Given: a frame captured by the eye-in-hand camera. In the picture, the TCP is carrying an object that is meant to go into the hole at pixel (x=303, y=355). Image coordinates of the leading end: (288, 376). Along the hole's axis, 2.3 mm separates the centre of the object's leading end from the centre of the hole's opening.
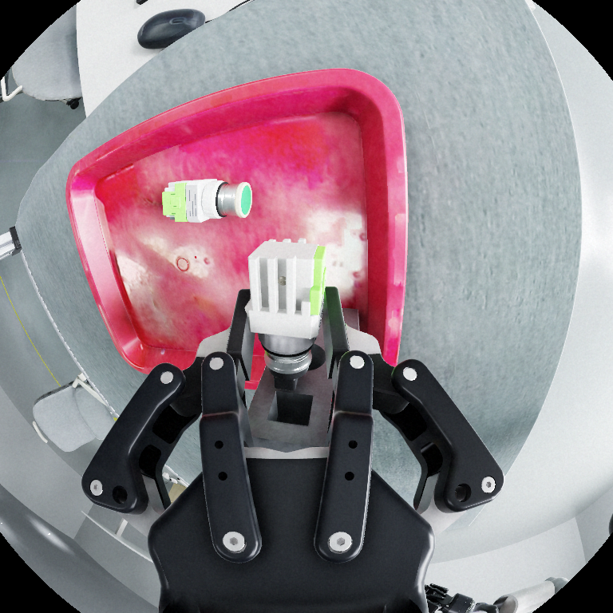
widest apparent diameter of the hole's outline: 46 px
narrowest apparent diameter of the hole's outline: 29 px
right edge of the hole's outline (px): (326, 355)
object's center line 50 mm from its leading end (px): (287, 295)
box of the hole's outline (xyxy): [280, 342, 326, 370]
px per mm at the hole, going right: 1.6
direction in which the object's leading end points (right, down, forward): [-0.03, 0.87, 0.50]
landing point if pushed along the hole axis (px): (288, 379)
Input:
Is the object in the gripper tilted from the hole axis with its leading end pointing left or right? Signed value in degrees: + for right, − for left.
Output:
0
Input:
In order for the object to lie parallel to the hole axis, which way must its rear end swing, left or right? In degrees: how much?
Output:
0°
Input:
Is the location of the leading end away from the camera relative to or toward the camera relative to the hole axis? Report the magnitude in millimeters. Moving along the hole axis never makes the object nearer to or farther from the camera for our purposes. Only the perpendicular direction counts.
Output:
toward, 21.3 mm
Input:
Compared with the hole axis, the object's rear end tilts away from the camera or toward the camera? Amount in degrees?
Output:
toward, 1°
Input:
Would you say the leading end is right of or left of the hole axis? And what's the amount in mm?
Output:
left, 8.8 mm
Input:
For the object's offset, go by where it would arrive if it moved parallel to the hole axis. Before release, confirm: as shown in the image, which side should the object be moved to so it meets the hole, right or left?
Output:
Right
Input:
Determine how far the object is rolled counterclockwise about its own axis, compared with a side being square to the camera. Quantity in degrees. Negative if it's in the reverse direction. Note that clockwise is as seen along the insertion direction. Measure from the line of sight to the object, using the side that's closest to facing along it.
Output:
-12
